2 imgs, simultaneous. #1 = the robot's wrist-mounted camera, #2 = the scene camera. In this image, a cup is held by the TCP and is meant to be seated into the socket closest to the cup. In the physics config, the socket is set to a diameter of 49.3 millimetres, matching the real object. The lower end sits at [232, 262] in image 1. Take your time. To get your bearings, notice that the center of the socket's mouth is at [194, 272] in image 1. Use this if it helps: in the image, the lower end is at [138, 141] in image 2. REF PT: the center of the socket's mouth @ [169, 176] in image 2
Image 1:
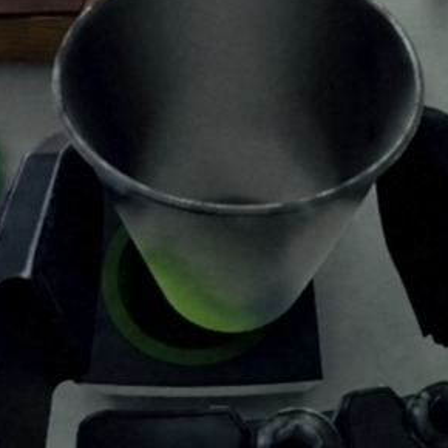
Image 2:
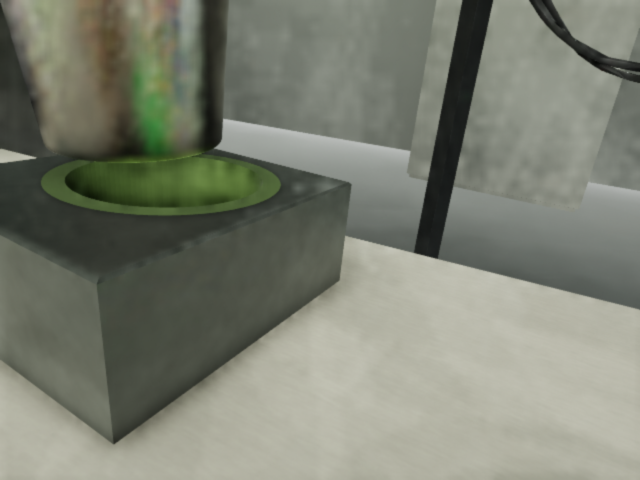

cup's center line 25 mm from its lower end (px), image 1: [233, 222]
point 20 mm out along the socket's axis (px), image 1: [190, 248]
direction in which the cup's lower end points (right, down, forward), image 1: [0.05, 0.66, 0.75]
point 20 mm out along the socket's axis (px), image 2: [167, 99]
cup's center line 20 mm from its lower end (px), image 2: [129, 63]
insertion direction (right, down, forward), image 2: [-0.09, 0.92, 0.38]
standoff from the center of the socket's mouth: 0.0074 m
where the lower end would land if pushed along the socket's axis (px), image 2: [140, 168]
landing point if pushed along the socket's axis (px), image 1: [231, 270]

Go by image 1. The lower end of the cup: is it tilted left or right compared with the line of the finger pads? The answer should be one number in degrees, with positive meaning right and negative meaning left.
+1

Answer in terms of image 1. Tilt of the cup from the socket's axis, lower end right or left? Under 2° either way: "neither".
neither

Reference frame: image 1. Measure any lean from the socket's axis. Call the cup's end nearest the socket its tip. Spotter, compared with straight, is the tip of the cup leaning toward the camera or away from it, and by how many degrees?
Toward the camera, 3°

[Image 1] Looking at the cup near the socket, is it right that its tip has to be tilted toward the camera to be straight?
No

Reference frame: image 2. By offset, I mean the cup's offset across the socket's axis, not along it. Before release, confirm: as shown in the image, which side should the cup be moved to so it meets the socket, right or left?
Right
